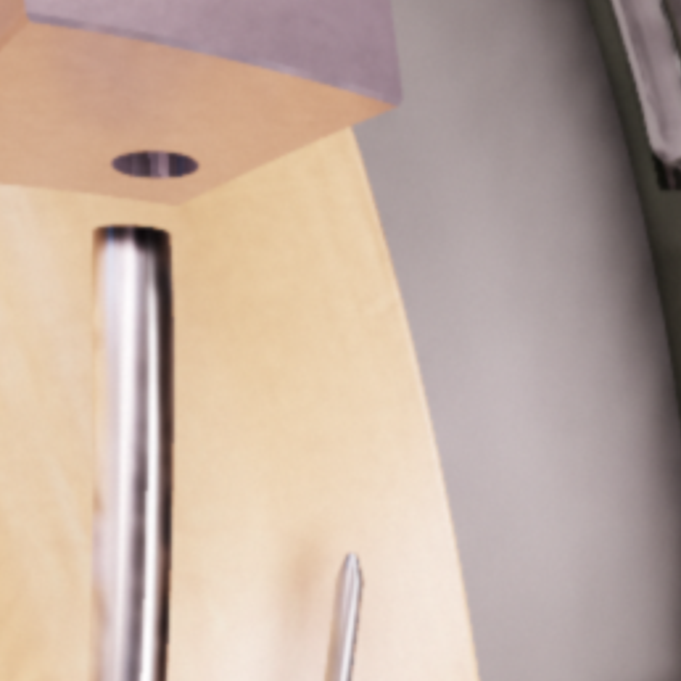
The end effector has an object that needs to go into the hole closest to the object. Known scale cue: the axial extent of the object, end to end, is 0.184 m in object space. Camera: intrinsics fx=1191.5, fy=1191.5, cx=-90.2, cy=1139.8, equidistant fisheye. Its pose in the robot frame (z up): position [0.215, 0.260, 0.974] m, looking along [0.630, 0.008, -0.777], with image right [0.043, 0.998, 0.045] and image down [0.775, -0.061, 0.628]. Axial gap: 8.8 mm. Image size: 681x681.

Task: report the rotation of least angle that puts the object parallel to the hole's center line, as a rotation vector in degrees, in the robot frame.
[0, -4, 2]

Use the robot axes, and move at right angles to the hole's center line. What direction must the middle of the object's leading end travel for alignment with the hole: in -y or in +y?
+y

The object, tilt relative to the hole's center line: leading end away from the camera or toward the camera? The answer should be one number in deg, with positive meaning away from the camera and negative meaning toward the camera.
-3

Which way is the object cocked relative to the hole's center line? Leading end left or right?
right

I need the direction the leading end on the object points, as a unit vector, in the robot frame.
[-0.99, 0.03, -0.16]

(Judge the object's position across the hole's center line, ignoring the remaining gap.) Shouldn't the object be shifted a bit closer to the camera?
No

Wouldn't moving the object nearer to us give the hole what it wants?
No
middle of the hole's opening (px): [155, 165]
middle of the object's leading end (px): [131, 232]
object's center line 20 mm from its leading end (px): [132, 413]
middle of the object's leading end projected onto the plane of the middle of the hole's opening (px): [126, 158]
